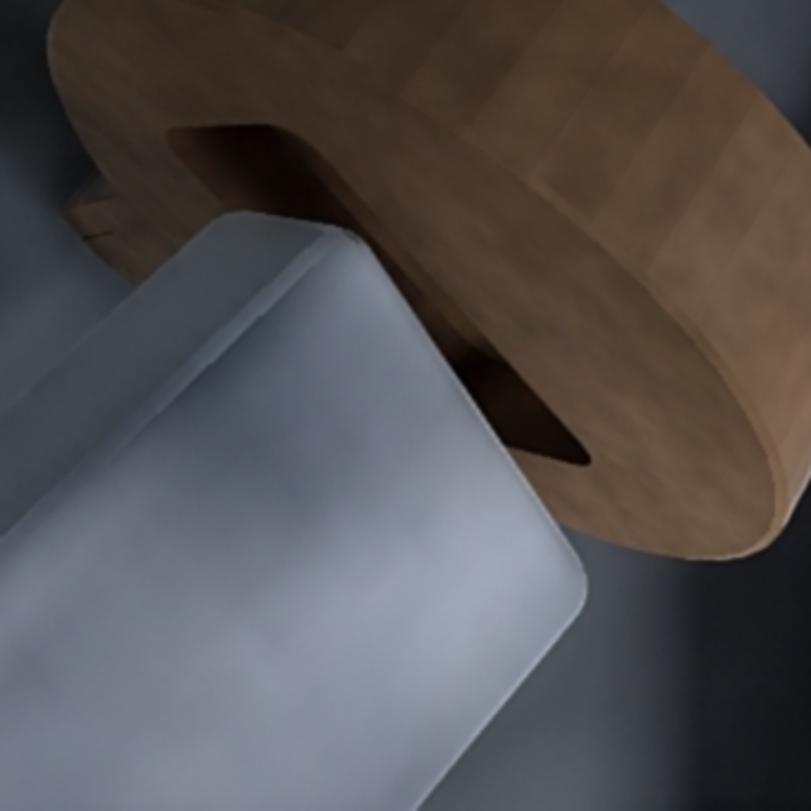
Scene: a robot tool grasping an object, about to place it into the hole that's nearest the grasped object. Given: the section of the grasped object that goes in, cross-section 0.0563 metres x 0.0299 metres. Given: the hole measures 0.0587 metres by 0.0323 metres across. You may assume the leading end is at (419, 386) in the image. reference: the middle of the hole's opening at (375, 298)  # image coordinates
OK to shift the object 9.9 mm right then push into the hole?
No. That move goes the wrong way. Tilt the object's back end 9 deg right, pivoting on its leading end. Move the object 9.9 mm left. Then slide it straight in.
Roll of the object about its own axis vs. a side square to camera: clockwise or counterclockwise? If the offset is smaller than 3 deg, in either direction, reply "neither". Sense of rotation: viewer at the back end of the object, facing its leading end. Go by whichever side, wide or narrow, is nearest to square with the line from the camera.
clockwise
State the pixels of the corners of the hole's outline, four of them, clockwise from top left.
(149, 127), (293, 123), (610, 475), (436, 427)
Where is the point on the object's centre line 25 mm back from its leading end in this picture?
(266, 545)
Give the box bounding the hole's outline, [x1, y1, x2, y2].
[149, 123, 610, 475]
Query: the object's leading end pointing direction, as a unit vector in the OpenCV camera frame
[0.70, -0.62, 0.36]
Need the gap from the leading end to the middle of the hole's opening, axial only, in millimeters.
5.4
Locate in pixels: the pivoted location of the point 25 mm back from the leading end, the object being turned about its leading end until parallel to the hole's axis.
(292, 570)
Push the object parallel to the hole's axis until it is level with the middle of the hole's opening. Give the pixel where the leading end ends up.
(444, 349)
